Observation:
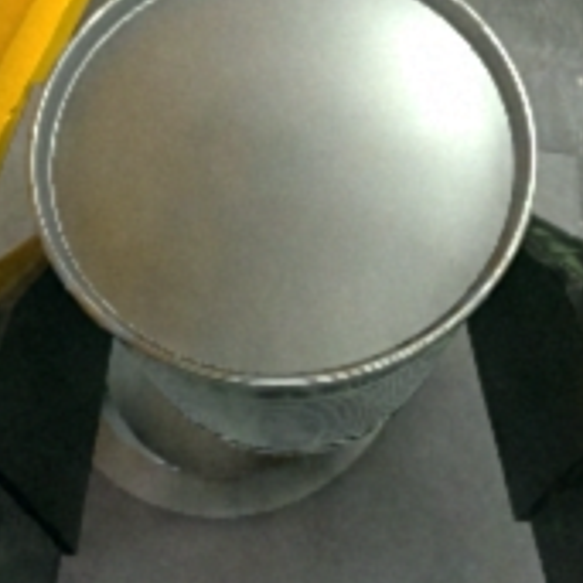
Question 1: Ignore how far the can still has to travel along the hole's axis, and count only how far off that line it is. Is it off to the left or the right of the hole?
right
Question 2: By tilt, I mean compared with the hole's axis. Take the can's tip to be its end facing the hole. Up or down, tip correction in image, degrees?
Up 2.5°
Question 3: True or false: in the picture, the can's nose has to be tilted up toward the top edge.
True
